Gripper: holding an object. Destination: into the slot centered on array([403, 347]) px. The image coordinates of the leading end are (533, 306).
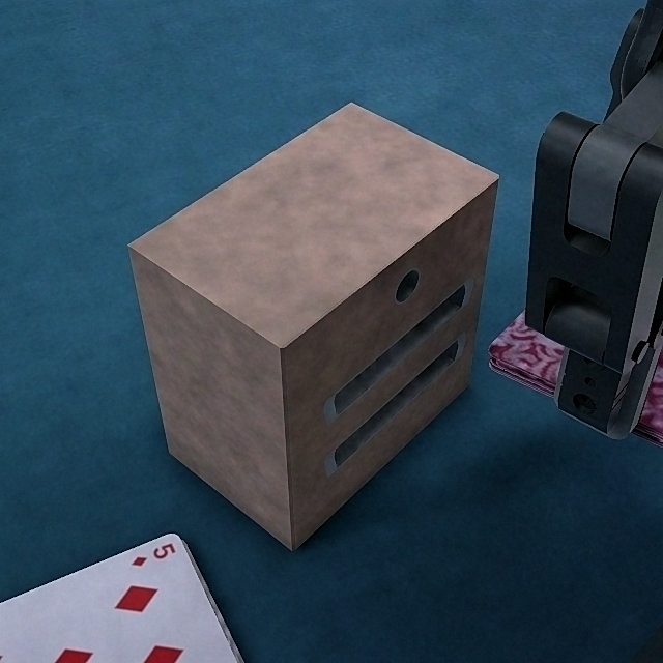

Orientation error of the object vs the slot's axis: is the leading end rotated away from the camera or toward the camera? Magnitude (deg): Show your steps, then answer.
Leading end at (533, 306)
30 mm back along its center line: (625, 343)
If it were straight, that would be at (620, 354)
The difference has a component of 1.2 px toward the camera
At about 0.83 px/mm, that's 1.2 / 0.83 = 1.4 mm
Its tail end leans asin(1.4 / 30) = 3° that way, so its leading end points away from the camera
Answer: Away, 3°

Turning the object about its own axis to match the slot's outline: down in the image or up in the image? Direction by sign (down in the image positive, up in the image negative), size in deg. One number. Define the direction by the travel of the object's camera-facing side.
1

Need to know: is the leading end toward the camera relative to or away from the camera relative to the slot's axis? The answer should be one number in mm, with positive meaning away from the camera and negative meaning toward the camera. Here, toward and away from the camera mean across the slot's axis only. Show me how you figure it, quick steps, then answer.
Leading end at (533, 306), slot at (403, 347)
Gap along the axis ≈ 25.1 mm
Pushed straight in, it lands at (467, 269)
Its miss has a component of 14.9 px away from the camera
Scale that way ≈ 1.27 px/mm
Offset = 14.9 / 1.27 = 11.7 mm
Answer: 11.7

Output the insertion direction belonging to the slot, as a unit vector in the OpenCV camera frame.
[-0.74, -0.48, 0.46]

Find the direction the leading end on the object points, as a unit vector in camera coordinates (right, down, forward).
[-0.78, -0.37, 0.51]

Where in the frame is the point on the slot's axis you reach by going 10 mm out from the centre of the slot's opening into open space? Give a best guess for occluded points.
(428, 363)

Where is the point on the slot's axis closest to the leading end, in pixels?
(468, 388)
